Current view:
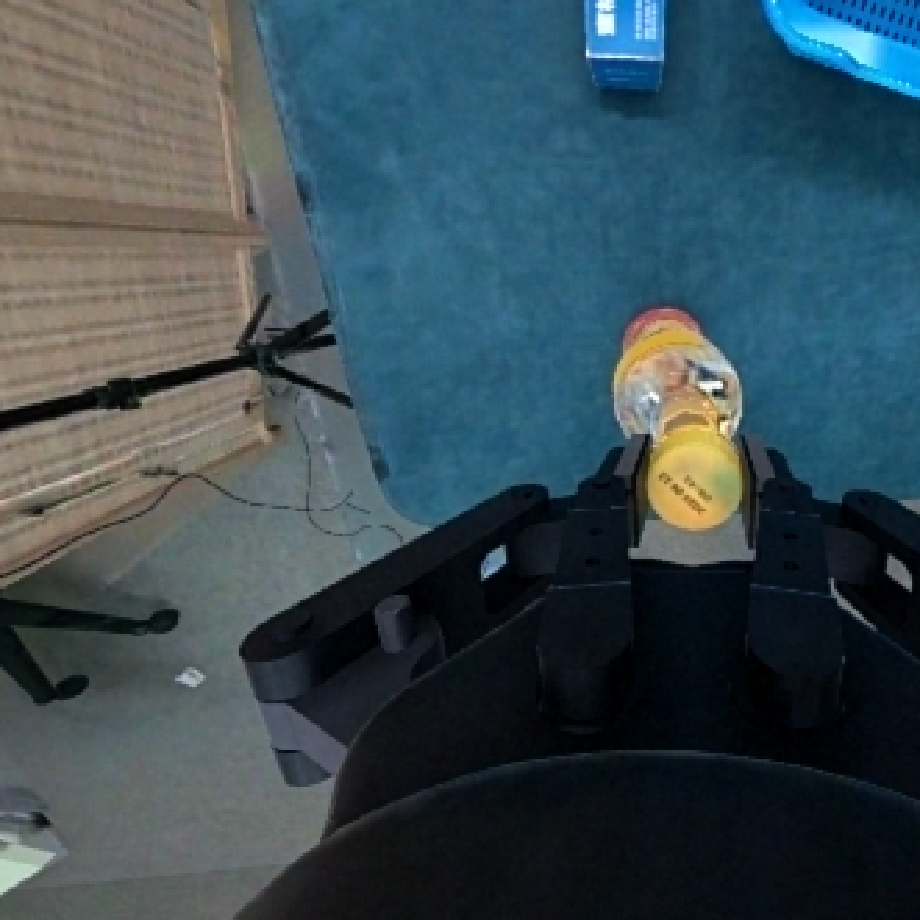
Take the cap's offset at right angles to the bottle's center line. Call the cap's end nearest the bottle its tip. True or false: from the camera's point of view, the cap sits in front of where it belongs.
True

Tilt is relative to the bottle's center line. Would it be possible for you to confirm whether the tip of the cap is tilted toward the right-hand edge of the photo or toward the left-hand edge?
It is tilted toward the right-hand edge.

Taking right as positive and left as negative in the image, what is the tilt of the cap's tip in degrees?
7°

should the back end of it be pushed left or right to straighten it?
right
